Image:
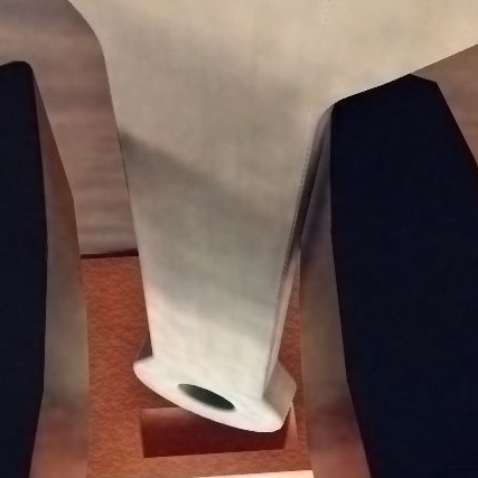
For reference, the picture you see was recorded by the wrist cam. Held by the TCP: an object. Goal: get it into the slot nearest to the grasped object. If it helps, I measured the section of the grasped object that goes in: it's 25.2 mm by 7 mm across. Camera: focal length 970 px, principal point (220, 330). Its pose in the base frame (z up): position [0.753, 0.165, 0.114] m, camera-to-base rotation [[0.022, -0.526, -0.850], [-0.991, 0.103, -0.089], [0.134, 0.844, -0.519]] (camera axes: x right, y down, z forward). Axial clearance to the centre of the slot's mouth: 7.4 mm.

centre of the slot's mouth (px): (217, 428)
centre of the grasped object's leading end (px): (213, 399)
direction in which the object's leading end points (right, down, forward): [-0.01, 0.33, 0.94]
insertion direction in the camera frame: [-0.02, 0.53, 0.85]
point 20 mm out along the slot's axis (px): (220, 372)
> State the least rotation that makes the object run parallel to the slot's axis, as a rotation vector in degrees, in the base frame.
[0, 12, -2]
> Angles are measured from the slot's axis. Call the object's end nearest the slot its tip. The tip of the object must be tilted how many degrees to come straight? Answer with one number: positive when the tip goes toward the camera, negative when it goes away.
+12°
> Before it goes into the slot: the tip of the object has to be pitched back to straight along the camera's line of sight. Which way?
Toward the lens
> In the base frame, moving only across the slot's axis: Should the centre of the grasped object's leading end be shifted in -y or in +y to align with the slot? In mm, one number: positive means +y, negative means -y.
-1
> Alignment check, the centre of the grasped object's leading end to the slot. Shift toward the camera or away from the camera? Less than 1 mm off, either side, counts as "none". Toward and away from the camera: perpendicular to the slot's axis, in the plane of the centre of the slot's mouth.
toward
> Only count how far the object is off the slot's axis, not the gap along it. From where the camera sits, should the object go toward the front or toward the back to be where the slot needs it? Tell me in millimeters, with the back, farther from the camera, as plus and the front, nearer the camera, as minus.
-2 mm
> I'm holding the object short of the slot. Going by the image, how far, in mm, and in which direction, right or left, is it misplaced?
1 mm, left
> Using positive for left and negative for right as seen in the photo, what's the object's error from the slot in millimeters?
+1 mm
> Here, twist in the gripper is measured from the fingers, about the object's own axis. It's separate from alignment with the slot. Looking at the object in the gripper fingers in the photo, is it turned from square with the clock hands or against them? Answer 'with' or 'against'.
with
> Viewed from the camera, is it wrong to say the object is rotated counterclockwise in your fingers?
Yes
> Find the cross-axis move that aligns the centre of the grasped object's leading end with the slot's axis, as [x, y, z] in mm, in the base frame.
[0.0, -0.6, 1.9]
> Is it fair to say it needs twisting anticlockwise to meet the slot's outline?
Yes
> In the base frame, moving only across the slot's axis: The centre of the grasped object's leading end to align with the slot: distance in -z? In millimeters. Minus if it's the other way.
-2
